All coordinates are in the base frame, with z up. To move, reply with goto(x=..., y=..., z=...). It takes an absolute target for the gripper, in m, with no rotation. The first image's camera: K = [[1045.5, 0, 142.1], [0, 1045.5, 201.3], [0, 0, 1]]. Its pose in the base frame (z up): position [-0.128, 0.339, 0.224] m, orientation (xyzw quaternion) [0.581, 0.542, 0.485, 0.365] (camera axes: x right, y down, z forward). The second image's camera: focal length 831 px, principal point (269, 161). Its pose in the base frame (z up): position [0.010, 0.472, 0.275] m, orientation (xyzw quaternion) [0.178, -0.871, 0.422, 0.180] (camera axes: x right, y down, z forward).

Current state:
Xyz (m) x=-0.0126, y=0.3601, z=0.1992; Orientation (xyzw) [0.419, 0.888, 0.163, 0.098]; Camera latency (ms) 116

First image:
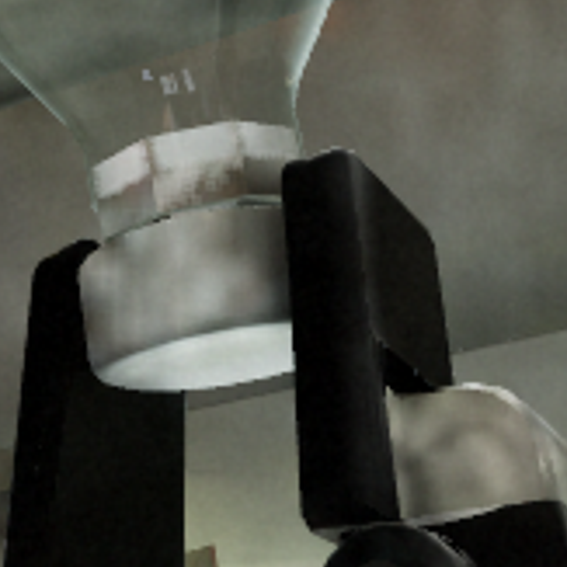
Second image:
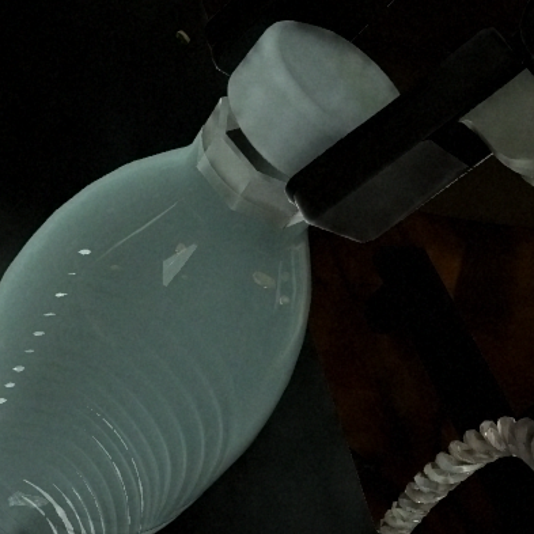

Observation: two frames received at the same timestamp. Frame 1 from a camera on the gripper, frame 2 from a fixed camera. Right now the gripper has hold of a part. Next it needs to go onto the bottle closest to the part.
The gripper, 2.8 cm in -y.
goto(x=-0.0126, y=0.3321, z=0.1992)
